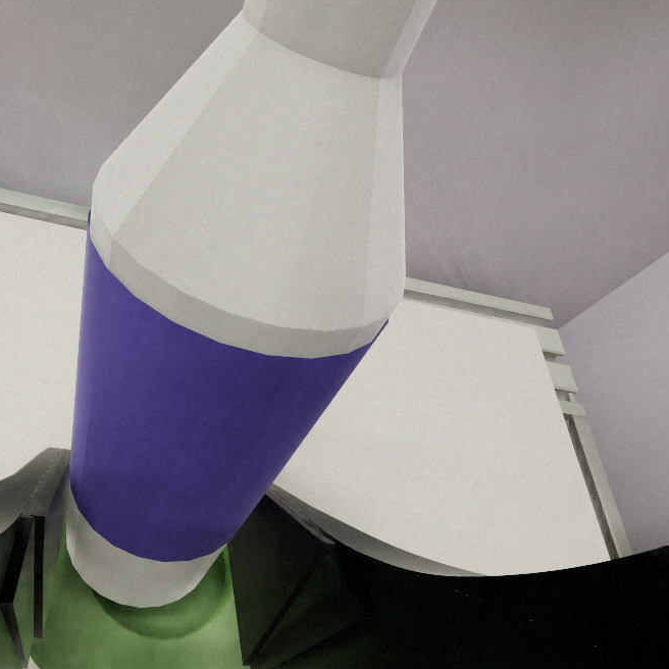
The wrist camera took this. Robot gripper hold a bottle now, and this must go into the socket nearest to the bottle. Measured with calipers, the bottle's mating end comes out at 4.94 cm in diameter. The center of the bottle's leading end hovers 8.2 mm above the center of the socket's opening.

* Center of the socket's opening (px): (163, 558)
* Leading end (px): (141, 536)
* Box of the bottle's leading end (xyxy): [66, 476, 211, 607]
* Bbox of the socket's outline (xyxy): [85, 487, 237, 639]
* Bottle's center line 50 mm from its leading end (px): (174, 444)
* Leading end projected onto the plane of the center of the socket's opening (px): (137, 542)

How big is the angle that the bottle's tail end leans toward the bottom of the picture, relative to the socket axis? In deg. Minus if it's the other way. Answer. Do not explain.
-11

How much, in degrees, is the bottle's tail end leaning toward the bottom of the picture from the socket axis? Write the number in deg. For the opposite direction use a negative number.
-11

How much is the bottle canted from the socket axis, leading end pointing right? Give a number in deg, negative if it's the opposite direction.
-1

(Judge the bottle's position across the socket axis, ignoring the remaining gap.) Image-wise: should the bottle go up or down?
Down

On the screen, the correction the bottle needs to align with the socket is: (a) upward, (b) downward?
(b) downward
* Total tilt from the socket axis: 11 deg
